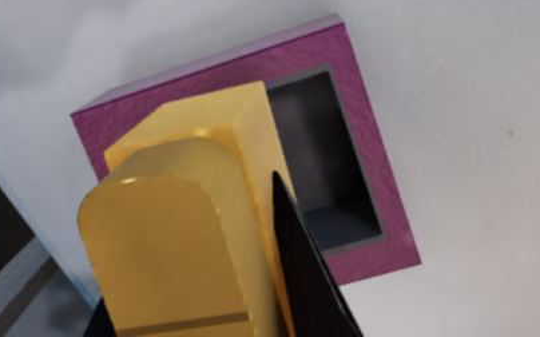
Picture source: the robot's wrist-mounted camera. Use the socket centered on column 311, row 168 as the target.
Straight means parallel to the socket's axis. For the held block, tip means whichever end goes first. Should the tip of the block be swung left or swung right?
It should be swung left.

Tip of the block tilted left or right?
Right

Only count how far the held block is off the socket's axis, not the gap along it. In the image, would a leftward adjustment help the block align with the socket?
No

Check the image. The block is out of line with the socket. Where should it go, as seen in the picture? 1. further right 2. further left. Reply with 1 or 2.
1

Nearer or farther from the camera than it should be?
nearer

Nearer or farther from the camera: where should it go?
farther

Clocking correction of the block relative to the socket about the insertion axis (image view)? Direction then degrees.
CCW 4 deg
